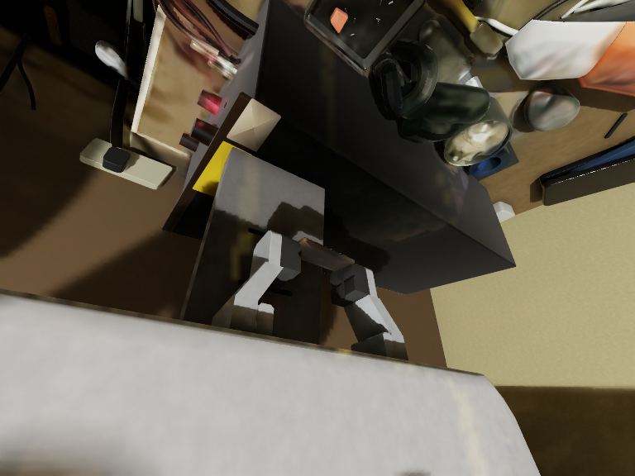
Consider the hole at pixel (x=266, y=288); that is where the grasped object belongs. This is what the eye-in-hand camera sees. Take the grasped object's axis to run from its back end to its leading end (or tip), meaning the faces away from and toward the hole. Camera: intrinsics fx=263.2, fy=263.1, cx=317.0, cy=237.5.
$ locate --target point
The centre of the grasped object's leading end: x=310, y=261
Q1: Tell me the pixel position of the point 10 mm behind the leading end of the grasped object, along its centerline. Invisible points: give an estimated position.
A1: x=323, y=254
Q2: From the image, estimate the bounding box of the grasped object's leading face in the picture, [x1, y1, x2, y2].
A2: [284, 249, 334, 272]
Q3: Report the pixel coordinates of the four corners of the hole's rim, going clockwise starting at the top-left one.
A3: x=238, y=279, x=291, y=291, x=291, y=296, x=237, y=284
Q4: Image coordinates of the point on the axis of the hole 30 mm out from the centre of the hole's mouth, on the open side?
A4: x=291, y=271
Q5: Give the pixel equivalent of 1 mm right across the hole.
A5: 1.7
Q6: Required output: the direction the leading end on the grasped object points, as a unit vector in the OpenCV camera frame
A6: [-0.60, 0.39, 0.69]
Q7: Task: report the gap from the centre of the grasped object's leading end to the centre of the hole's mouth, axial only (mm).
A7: 30.4 mm
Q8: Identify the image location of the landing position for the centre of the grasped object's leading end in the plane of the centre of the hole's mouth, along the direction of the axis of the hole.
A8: x=283, y=279
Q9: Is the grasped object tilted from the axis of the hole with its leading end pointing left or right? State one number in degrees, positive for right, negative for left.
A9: -4
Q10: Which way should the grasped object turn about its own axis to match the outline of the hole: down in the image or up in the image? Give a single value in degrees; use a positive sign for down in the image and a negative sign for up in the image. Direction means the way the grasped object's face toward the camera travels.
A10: +2
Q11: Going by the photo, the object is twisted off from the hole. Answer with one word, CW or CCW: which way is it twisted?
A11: CW
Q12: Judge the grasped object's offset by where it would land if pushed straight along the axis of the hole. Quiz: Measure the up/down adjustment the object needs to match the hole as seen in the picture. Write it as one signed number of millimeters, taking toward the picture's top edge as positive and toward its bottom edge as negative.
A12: -7.3 mm
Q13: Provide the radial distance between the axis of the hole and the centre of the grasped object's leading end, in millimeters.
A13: 12.6 mm
